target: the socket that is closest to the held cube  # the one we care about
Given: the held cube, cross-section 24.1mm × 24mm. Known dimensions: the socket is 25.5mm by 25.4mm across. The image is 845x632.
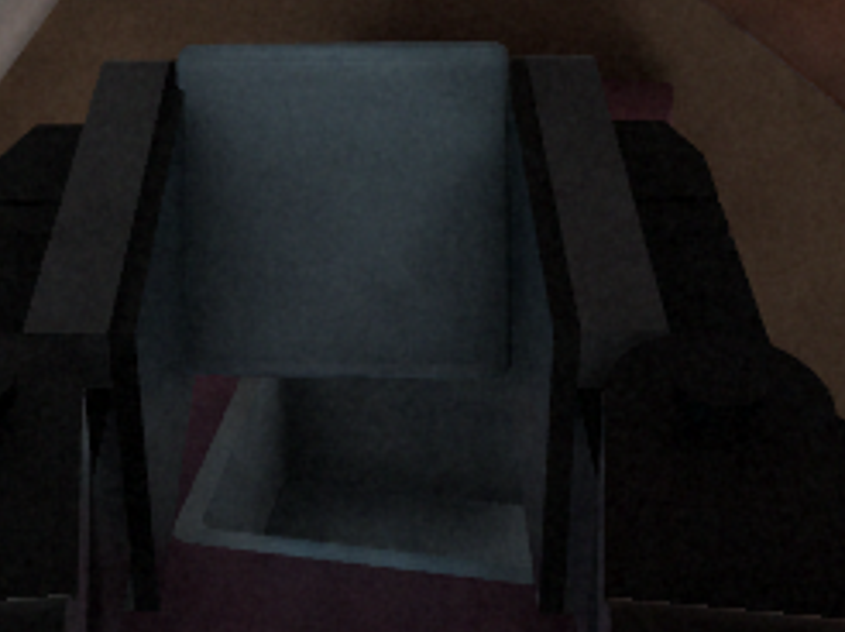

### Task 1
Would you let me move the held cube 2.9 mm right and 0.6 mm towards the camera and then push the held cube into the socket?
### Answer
No. Swing the held cube's rear end 23.5° towards the camera, pivoting on its leading end. Twist it 7.2° clockwise, as seen from its rear end. Then make that move, and slide it straight in.
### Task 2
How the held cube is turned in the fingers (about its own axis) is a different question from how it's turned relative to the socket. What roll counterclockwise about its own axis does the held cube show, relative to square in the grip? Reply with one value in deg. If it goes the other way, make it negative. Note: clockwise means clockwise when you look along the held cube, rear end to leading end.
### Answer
-3.9
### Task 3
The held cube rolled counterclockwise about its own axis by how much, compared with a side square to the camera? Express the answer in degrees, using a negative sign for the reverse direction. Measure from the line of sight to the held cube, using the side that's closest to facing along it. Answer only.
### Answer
-4.4
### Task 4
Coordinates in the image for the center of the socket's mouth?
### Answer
(394, 445)
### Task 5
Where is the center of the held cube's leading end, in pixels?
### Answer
(355, 352)
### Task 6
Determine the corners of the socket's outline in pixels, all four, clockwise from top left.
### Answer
(277, 344), (568, 371), (537, 568), (198, 527)
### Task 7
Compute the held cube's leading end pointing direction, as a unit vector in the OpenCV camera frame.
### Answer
[0.01, 1.00, 0.02]
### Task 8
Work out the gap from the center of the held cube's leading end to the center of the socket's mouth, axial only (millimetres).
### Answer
8.4 mm
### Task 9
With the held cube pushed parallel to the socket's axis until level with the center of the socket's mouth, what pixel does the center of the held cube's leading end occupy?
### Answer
(357, 441)
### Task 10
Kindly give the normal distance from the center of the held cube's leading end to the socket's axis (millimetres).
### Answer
3.0 mm
